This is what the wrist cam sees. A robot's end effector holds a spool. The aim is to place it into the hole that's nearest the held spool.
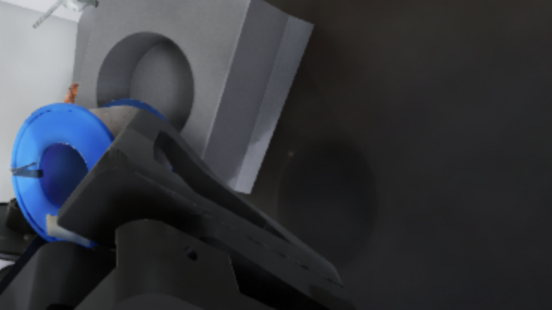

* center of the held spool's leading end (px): (129, 155)
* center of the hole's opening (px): (141, 91)
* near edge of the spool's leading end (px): (181, 155)
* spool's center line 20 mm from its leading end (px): (100, 164)
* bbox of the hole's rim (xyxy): [96, 31, 194, 150]
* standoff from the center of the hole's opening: 2.9 mm
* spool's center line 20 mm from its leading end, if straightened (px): (97, 160)
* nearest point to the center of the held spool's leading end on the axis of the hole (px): (137, 90)
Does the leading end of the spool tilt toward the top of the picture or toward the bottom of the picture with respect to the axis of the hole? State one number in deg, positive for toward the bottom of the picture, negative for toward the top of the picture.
-4.6
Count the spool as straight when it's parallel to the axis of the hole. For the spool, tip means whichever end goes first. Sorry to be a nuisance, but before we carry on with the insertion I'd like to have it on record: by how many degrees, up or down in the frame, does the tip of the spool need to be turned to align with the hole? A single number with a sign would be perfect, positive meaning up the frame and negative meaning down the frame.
-4.6°
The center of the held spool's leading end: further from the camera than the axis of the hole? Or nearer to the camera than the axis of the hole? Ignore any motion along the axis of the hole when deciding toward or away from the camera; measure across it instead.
further
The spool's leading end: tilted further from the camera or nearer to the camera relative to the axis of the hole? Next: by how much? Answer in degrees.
3.4° further
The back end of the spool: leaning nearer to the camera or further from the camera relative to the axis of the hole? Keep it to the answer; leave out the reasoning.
nearer
